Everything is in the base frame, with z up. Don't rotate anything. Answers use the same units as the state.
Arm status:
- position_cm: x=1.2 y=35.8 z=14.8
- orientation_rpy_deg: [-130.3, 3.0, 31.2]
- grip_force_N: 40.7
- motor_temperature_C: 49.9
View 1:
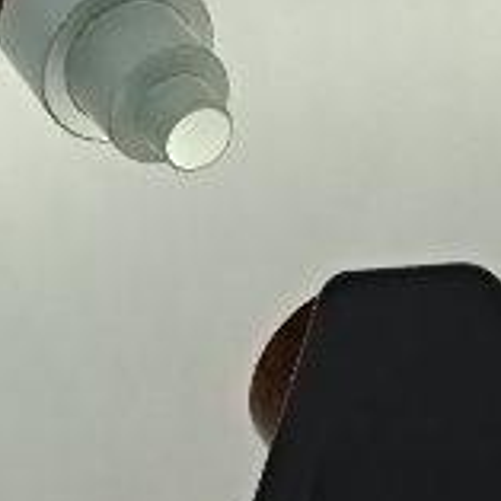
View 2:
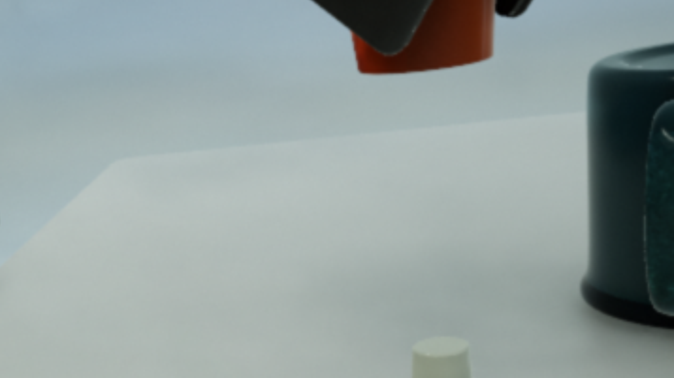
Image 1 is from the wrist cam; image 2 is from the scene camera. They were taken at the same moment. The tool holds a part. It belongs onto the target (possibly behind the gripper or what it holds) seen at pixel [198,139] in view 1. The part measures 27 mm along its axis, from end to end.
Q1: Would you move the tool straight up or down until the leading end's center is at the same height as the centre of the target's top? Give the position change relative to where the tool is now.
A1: x=0.0 y=0.0 z=-3.2
